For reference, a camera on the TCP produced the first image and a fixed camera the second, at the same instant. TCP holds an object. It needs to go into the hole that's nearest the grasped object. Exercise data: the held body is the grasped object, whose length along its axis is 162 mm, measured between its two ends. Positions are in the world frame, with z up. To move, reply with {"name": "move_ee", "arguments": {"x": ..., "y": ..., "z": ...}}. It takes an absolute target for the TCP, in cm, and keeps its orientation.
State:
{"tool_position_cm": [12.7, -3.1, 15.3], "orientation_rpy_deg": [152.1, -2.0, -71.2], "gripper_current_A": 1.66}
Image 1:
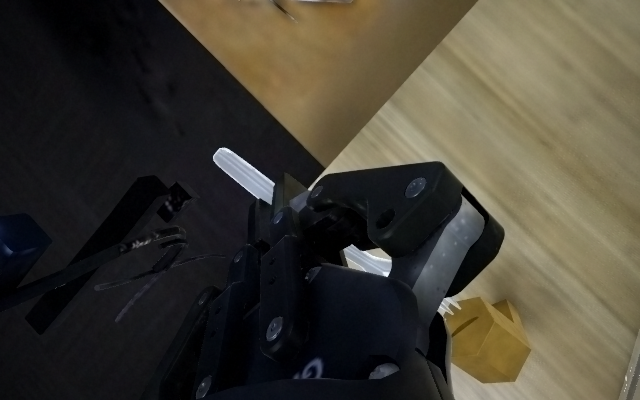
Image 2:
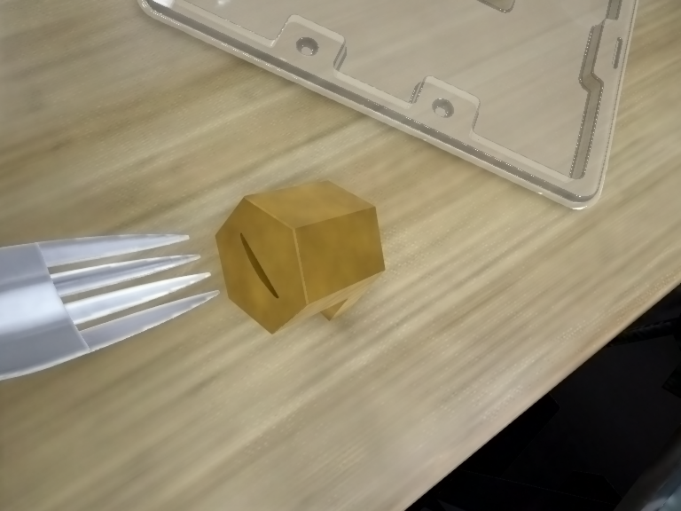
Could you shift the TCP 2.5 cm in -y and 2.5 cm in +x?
{"name": "move_ee", "arguments": {"x": 15.2, "y": -5.6, "z": 15.3}}
